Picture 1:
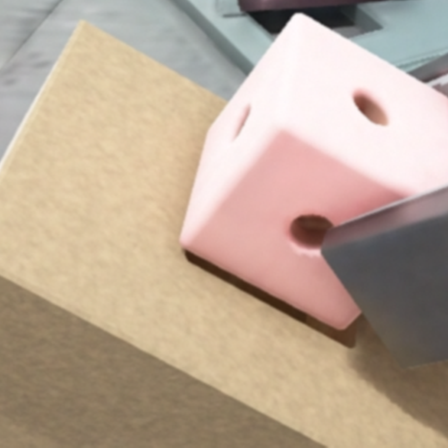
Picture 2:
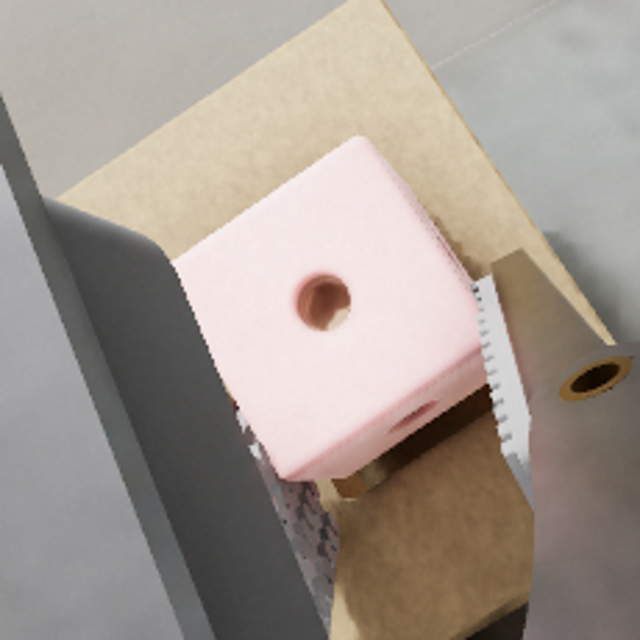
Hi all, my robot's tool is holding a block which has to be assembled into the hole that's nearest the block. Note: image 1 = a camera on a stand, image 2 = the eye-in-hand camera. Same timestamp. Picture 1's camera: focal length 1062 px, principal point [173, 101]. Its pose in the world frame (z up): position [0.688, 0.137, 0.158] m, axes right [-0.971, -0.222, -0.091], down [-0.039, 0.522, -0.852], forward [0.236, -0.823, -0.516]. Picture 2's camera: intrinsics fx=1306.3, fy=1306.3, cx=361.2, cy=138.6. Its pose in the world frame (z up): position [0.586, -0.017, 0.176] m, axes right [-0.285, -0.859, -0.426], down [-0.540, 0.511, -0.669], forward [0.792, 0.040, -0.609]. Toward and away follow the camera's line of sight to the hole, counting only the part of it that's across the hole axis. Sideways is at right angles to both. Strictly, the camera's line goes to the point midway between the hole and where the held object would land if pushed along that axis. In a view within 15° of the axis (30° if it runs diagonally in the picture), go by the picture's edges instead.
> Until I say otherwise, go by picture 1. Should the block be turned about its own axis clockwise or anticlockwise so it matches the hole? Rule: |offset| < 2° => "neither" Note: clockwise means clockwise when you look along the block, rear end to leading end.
neither

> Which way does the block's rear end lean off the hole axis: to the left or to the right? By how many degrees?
0.0°

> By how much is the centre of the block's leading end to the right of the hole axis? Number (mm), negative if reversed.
-2.6

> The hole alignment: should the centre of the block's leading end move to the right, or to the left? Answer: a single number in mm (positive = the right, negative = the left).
2.6

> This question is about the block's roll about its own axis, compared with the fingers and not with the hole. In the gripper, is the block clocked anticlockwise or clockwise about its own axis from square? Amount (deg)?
anticlockwise, 7.8°

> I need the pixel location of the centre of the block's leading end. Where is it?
[270, 227]

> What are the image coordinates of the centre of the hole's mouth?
[282, 238]

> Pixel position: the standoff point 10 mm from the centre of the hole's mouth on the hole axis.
[315, 200]

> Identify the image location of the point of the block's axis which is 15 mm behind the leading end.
[320, 169]

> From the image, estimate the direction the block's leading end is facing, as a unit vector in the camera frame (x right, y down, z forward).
[-0.46, 0.67, 0.58]

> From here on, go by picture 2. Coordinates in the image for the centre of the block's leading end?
[374, 327]

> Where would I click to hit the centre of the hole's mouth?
[380, 346]

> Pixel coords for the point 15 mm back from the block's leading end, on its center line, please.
[350, 316]

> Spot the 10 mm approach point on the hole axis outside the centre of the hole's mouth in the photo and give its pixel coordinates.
[364, 339]

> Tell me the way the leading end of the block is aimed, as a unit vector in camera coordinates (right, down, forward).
[0.21, 0.24, 0.95]

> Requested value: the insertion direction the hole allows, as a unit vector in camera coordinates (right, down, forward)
[0.23, 0.23, 0.95]

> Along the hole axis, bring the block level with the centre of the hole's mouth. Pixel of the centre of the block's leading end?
[375, 328]

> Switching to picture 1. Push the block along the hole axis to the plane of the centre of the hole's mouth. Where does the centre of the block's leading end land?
[269, 228]
